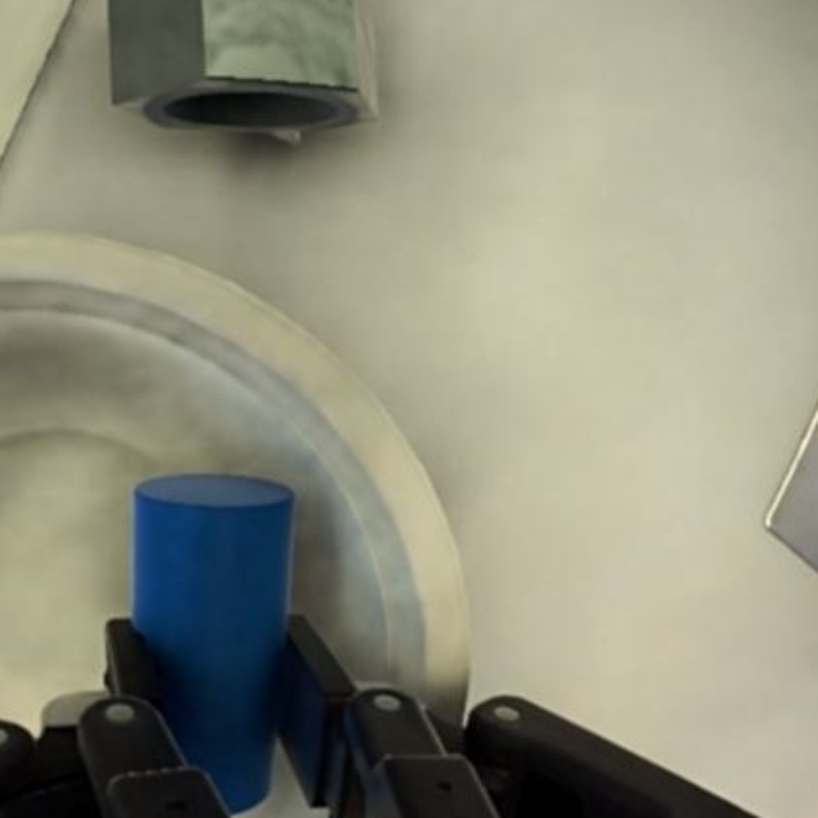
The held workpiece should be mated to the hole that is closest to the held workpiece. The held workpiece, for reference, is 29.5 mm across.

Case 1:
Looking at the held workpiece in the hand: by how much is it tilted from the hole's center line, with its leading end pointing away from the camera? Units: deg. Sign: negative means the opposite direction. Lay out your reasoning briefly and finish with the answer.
Leading end at (214, 488)
50 mm back along its center line: (203, 736)
If it were straight, that would be at (202, 735)
The difference has a component of 1.3 px nearer to the camera
At about 2.4 px/mm, that's 1.3 / 2.4 = 0.5 mm
Its back end leans asin(0.5 / 50) = 1° that way, so its leading end points further from the camera
Final answer: 1
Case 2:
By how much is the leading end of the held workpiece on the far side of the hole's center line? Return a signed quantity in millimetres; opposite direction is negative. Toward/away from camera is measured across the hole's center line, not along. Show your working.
Leading end at (214, 488), hole at (250, 110)
Gap along the axis ≈ 67.8 mm
Pushed straight in, it lands at (211, 107)
Its miss has a component of 2.7 px nearer to the camera
Scale that way ≈ 1.18 px/mm
Offset = 2.7 / 1.18 = 2.3 mm
Final answer: -2.3
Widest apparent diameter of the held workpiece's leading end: 163 px
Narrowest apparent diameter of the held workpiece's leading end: 34 px
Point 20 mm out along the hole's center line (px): (253, 220)
